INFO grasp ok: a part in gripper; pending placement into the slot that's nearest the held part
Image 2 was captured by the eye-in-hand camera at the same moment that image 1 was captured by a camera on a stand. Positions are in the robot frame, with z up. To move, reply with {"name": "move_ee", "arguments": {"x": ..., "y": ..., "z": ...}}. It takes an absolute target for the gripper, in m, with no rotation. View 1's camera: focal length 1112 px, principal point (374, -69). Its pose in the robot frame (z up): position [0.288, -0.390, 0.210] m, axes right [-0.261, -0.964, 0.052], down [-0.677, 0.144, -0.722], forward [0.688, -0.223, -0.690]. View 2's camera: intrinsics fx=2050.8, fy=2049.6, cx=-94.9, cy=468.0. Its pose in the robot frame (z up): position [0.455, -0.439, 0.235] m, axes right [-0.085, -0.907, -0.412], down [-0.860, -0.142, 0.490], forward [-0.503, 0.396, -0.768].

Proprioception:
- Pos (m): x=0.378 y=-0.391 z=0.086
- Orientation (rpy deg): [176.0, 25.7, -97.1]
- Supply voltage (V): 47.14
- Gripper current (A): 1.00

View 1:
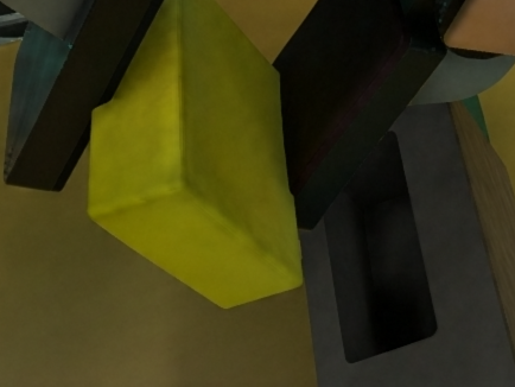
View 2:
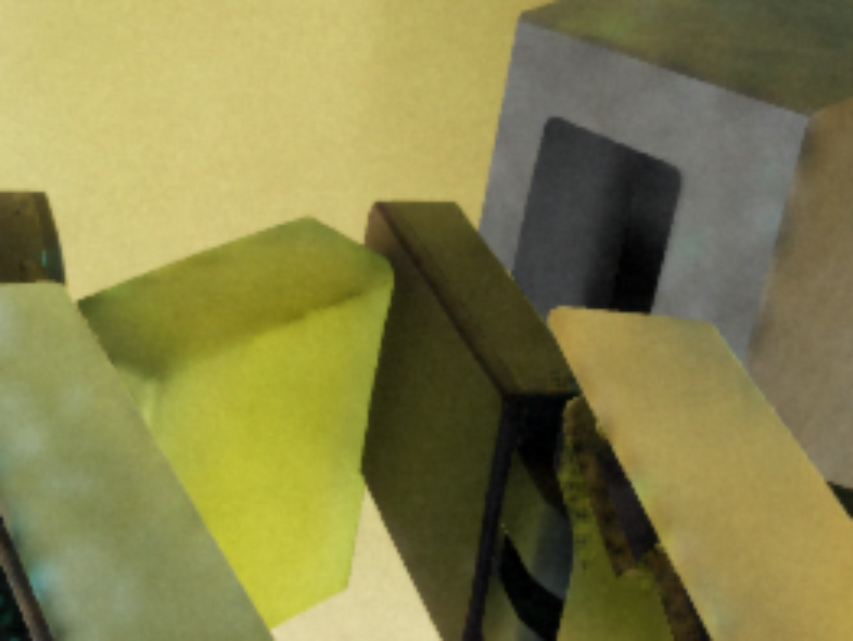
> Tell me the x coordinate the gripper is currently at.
0.378 m
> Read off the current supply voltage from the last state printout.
47.14 V
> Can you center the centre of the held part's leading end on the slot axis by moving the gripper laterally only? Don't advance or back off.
{"name": "move_ee", "arguments": {"x": 0.380, "y": -0.397, "z": 0.089}}
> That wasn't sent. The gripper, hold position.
{"name": "move_ee", "arguments": {"x": 0.378, "y": -0.391, "z": 0.086}}
